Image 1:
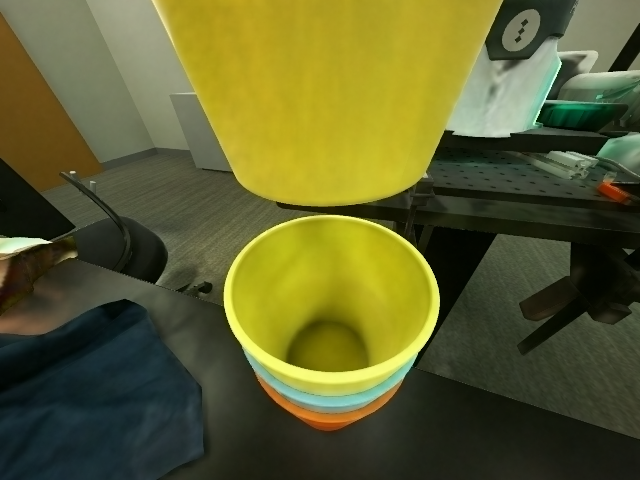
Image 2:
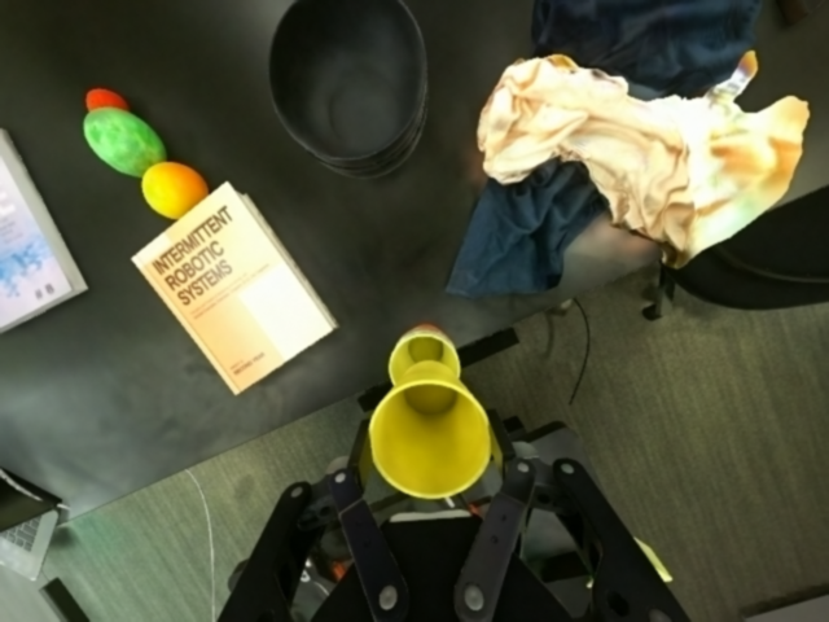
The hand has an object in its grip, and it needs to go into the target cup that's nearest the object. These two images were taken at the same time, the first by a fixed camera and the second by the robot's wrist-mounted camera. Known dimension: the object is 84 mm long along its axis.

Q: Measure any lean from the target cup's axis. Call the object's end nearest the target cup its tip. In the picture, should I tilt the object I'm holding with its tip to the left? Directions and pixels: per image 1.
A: Yes
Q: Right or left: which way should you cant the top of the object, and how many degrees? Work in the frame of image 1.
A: Right, 1.7 degrees
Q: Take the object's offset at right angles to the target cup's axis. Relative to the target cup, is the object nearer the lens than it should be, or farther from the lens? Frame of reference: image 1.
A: Farther
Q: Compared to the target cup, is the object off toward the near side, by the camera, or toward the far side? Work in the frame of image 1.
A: Toward the far side, 8.3 mm.
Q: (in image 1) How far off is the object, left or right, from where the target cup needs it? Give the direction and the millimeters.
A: 0.8 mm left
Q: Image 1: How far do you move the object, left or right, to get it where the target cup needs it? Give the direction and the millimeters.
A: 0.8 mm right
